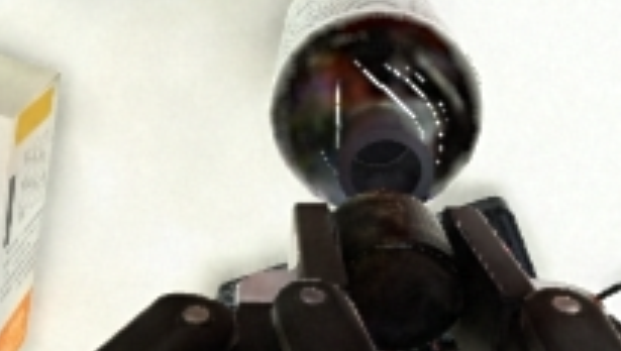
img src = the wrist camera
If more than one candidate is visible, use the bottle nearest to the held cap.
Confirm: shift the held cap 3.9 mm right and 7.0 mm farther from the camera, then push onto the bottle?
No. That move goes the wrong way. Swing the held cap's tail end 5 degrees left and 3 degrees closer to the camera, pivoting on its leading end. Shift the held cap 3.9 mm right and 7.0 mm closer to the camera. Then slide it straight on.

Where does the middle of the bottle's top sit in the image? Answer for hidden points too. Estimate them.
[385, 172]

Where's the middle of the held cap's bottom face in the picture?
[378, 244]

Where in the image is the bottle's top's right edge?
[434, 165]

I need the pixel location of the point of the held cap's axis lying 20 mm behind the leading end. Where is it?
[396, 300]

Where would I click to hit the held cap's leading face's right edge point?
[442, 233]

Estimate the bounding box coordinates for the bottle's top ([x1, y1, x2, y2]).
[337, 128, 434, 214]

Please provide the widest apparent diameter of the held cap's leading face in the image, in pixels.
128 px

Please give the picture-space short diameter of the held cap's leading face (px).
105 px

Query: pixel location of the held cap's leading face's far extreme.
[386, 295]

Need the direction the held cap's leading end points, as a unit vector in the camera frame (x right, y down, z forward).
[0.03, -0.41, 0.91]

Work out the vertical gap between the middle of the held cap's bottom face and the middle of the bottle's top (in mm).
20.6 mm

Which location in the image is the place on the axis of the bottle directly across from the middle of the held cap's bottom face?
[392, 213]

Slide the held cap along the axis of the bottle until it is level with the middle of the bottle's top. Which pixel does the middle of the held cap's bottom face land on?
[372, 201]

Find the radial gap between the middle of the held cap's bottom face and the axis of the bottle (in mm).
8.0 mm
